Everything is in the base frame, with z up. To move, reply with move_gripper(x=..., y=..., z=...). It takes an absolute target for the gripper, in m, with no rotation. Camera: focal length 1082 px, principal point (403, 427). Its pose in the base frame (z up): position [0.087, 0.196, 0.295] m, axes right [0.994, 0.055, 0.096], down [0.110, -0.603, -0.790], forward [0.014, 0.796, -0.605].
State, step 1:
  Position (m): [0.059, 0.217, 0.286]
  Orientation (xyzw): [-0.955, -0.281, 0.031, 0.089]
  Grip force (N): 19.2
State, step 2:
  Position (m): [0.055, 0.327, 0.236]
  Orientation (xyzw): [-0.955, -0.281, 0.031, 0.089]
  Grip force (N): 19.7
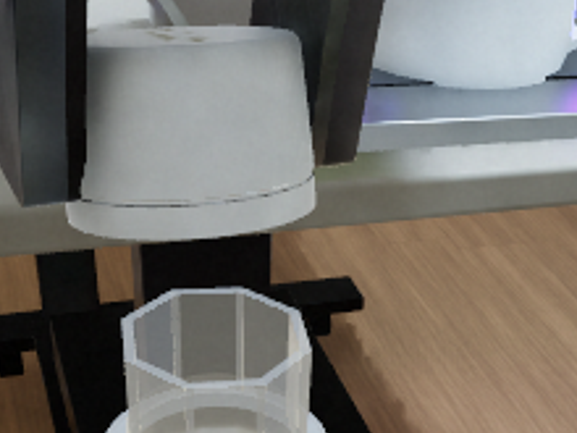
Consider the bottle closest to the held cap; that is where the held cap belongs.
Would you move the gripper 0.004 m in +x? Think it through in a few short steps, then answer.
Now at [0.055, 0.327, 0.236]
Move by [0.004, 0.000, 0.000]
x: 0.055 + 0.004 = 0.059
y: 0.327 + 0.000 = 0.327
z: 0.236 + 0.000 = 0.236
Answer: move_gripper(x=0.059, y=0.327, z=0.236)
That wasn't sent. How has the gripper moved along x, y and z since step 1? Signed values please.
[-0.004, 0.110, -0.050]
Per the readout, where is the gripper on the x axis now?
0.055 m
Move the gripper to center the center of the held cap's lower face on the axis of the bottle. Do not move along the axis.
move_gripper(x=0.059, y=0.323, z=0.236)
